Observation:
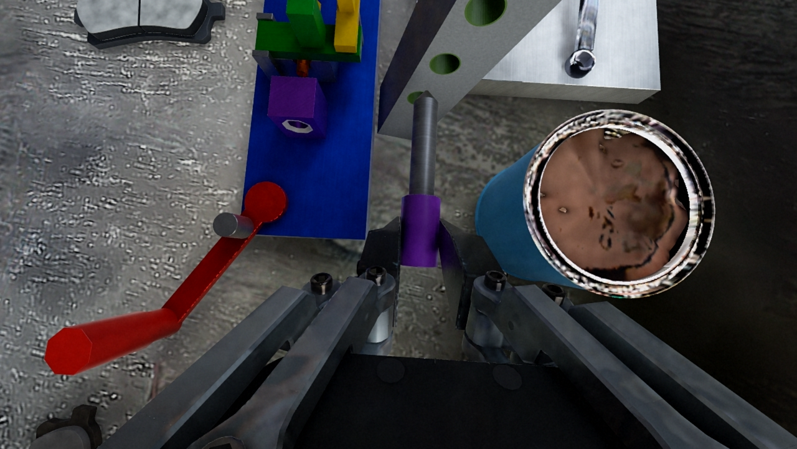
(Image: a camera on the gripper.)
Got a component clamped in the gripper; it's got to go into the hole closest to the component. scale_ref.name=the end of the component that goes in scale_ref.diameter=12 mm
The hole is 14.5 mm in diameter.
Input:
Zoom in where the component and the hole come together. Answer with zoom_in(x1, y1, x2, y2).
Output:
zoom_in(330, 0, 540, 210)
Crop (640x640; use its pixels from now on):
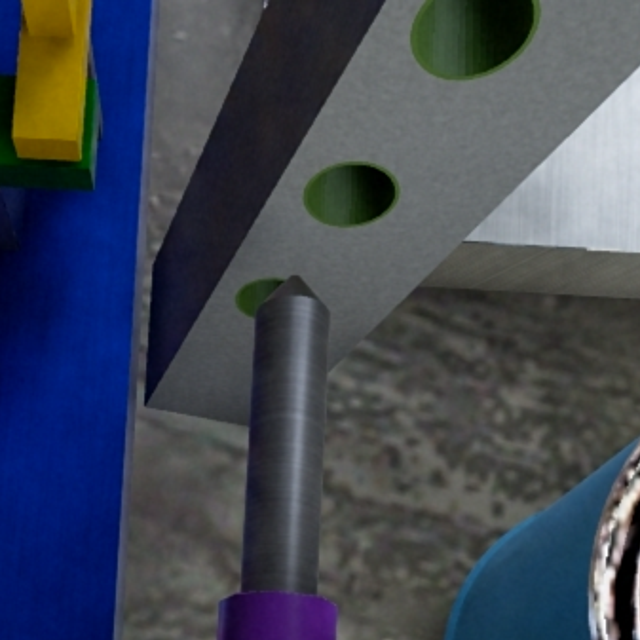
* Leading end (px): (294, 278)
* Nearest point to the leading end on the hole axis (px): (347, 292)
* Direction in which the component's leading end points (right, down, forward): [0.06, -0.99, 0.09]
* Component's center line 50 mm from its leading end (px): (279, 583)
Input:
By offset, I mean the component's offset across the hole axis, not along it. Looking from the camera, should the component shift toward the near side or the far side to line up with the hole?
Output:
Far side
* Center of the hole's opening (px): (350, 196)
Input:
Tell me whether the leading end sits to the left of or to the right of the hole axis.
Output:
Left
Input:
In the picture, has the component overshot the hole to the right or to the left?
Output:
It has overshot to the left.
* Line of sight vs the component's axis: 59°
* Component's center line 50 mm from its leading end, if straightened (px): (281, 582)
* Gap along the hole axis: 17.1 mm
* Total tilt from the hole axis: 1°
